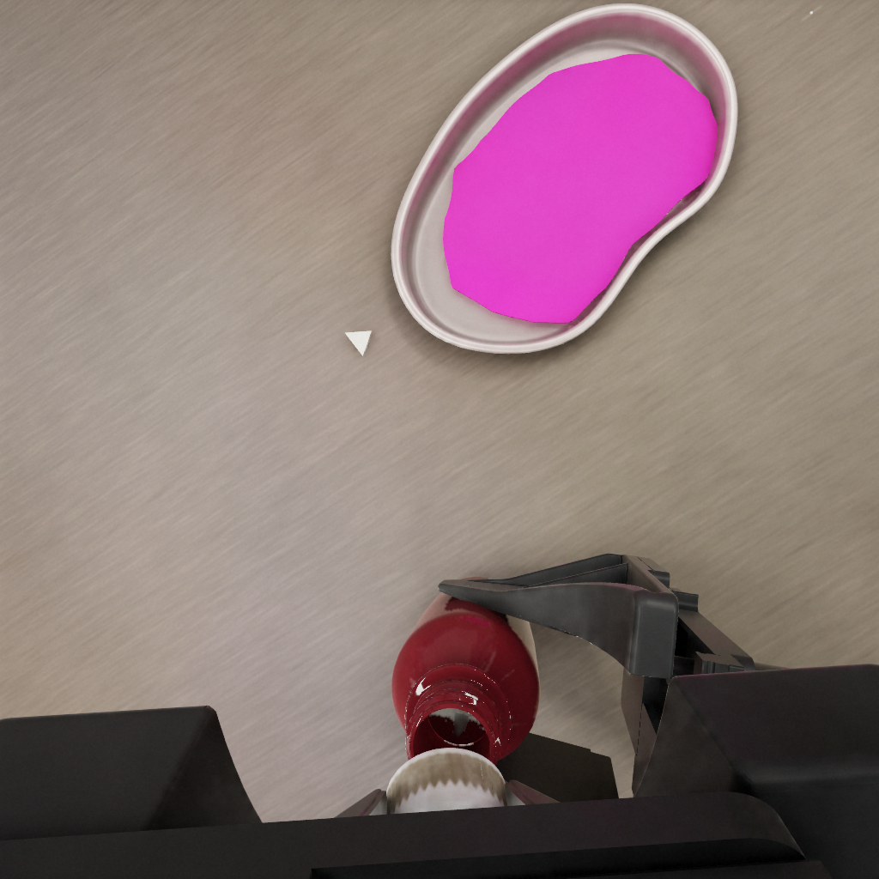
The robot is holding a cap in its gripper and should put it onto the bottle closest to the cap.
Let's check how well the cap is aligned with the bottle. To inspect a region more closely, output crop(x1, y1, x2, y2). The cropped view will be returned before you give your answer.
crop(300, 609, 570, 879)
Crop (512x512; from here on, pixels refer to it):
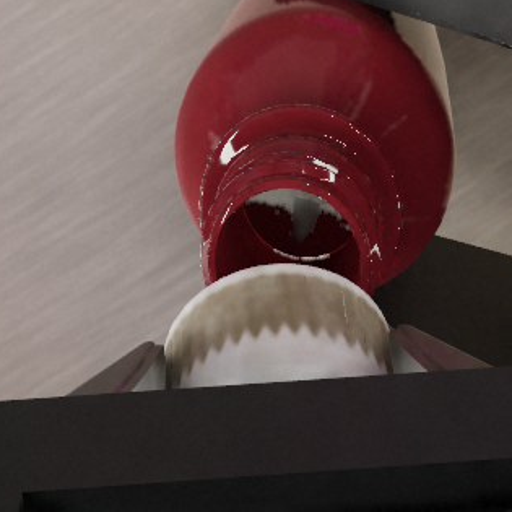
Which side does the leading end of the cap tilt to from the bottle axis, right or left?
Left
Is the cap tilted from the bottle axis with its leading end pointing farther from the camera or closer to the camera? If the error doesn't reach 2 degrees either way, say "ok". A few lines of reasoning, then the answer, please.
If it were straight, the cap would be seen about 28° from end-on
It's seen about 46° from end-on
Its rear end leans 46 - 28 = 18° farther from the camera, so its leading end points closer to the camera
Final answer: Closer
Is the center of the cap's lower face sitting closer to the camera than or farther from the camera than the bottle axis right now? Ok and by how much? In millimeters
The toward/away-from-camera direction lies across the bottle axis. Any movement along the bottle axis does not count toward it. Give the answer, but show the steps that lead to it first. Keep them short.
Leading end at (278, 358), bottle at (287, 264)
Gap along the axis ≈ 17.3 mm
Pushed straight on, it lands at (290, 296)
Its miss has a component of 29.9 px farther from the camera
Scale that way ≈ 6.99 px/mm
Offset = 29.9 / 6.99 = 4.3 mm
Final answer: 4.3 mm farther
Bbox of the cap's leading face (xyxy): [162, 261, 392, 449]
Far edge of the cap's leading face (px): (250, 448)
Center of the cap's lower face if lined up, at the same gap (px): (274, 322)
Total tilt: 22 degrees
